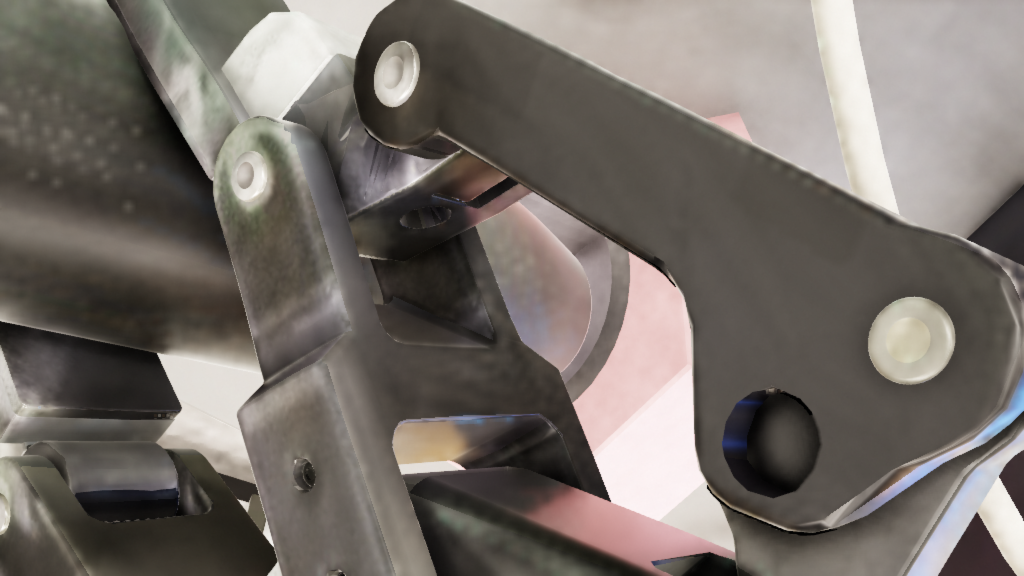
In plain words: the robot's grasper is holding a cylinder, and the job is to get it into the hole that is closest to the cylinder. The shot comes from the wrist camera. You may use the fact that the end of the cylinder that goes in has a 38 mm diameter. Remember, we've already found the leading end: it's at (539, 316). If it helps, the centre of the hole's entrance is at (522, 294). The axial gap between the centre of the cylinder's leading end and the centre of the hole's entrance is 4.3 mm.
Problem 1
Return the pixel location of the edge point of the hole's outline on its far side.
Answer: (449, 273)
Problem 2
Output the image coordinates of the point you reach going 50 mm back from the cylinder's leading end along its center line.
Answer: (315, 245)
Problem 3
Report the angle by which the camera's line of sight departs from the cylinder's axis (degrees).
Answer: 42 degrees
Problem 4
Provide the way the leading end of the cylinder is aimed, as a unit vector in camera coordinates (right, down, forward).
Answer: [0.66, 0.22, 0.72]
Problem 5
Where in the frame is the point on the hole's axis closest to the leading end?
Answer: (506, 289)
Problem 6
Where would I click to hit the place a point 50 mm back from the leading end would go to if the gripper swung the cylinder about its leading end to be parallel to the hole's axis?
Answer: (314, 250)
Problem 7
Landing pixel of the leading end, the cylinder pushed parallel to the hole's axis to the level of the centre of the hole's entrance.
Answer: (555, 321)
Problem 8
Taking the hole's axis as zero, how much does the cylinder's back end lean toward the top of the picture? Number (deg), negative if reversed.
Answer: 1
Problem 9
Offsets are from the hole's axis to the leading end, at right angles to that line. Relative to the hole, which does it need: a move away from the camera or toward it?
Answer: away
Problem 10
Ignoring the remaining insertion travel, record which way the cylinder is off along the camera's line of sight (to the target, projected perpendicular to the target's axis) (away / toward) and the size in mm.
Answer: Toward, 9.7 mm
